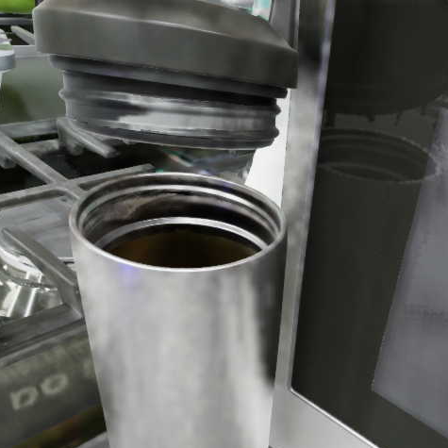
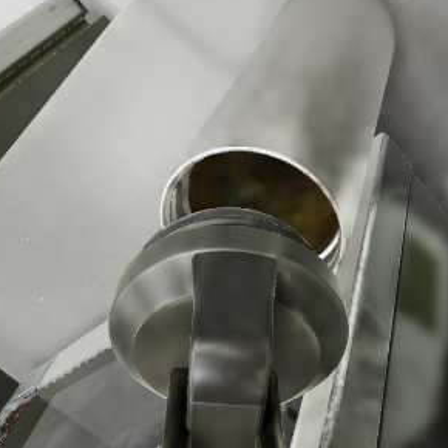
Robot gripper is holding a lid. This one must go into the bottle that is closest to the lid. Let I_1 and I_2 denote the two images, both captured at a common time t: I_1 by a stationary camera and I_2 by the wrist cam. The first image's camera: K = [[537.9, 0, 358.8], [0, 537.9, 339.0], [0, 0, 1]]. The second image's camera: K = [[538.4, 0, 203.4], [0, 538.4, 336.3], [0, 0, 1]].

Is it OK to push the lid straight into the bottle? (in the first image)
No. Tilt the lid's tail end 14° to the near side, pivoting on its leading end. Then guide it straight in.

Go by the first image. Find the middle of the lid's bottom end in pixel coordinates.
(176, 136)

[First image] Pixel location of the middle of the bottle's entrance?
(183, 214)

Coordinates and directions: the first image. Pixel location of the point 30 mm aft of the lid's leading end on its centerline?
(175, 32)

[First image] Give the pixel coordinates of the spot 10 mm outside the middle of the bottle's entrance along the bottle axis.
(182, 188)

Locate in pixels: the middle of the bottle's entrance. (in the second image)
(248, 235)

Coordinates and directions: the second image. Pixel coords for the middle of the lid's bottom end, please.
(229, 280)

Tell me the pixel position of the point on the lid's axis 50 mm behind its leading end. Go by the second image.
(224, 396)

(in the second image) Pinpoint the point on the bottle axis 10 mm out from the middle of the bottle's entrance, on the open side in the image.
(241, 251)

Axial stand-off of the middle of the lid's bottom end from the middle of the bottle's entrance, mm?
27.8 mm

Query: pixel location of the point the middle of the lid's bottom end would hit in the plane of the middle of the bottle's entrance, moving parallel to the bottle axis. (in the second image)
(249, 234)

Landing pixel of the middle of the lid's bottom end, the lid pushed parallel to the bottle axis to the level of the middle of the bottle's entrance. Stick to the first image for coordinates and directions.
(180, 214)
